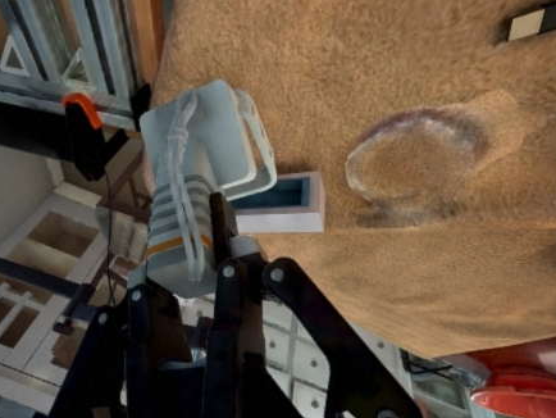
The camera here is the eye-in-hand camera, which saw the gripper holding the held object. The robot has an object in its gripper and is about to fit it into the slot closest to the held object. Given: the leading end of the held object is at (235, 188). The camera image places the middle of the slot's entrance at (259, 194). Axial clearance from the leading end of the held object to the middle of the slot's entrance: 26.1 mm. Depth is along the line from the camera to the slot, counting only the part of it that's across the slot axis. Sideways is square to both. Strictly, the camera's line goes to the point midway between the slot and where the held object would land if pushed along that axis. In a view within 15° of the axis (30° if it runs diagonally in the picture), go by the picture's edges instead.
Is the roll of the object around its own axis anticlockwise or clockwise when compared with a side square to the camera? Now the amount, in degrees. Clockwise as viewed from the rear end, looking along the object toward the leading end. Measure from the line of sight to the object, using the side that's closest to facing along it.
Clockwise, 21 degrees

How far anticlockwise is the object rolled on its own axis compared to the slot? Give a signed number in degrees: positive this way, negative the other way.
13

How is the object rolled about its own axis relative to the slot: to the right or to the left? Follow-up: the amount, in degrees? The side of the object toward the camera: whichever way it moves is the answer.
Right, 13 degrees

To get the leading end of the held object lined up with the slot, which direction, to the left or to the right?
Right

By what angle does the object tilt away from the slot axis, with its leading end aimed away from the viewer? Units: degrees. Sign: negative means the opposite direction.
-7

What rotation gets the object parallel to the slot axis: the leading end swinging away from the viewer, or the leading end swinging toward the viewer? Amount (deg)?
Away, 7 degrees

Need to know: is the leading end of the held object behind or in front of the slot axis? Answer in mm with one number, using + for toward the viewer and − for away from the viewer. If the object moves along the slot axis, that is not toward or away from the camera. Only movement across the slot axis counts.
1
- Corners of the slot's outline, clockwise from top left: (224, 186), (302, 179), (301, 204), (219, 208)
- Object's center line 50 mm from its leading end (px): (209, 144)
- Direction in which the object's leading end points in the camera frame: [0.42, 0.56, 0.71]
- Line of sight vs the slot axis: 37 degrees
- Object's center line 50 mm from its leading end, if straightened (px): (210, 149)
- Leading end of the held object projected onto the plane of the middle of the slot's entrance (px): (245, 203)
